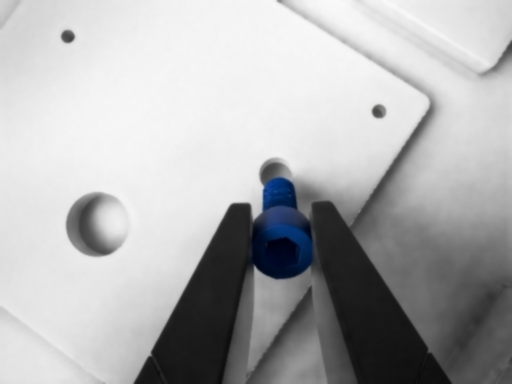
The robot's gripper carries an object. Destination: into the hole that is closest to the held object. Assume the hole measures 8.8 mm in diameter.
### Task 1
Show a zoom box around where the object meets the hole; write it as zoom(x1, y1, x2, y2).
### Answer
zoom(190, 110, 390, 310)
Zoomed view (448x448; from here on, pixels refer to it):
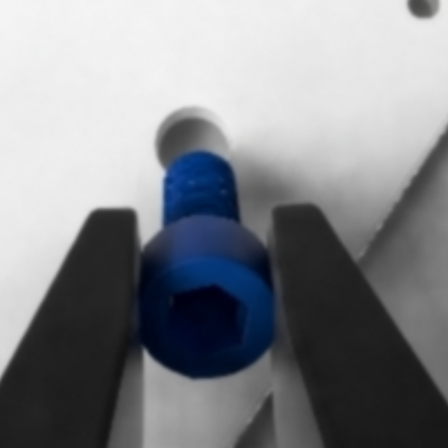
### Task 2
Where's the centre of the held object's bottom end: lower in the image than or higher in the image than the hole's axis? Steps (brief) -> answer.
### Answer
Leading end at (199, 182), hole at (194, 144)
Gap along the axis ≈ 5.4 mm
Pushed straight in, it lands at (199, 185)
Its miss has a component of 41.4 px toward the bottom of the picture
Scale that way ≈ 8.46 px/mm
Offset = 41.4 / 8.46 = 4.9 mm
Answer: lower
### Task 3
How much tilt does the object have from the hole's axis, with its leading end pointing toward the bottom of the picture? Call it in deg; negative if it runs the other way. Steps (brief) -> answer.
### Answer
Leading end at (199, 182)
20 mm back along its center line: (204, 273)
If it were straight, that would be at (200, 165)
The difference has a component of 106.4 px toward the bottom of the picture
At about 10.83 px/mm, that's 106.4 / 10.83 = 9.8 mm
Its upper end leans asin(9.8 / 20) = 29° that way, so its leading end points toward the top of the picture
Answer: -29
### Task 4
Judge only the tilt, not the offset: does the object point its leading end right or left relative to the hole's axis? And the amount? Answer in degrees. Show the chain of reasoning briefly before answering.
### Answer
Leading end at (199, 182)
20 mm back along its center line: (204, 273)
If it were straight, that would be at (200, 165)
The difference has a component of 3.9 px right
At about 10.84 px/mm, that's 3.9 / 10.84 = 0.4 mm
Its upper end leans asin(0.4 / 20) = 1° that way, so its leading end points left
Answer: 1° left
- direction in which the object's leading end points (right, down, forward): [0.03, -0.43, 0.90]
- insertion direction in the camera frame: [0.05, 0.07, 1.00]
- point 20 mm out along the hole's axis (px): (193, 120)
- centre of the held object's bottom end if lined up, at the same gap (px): (193, 138)
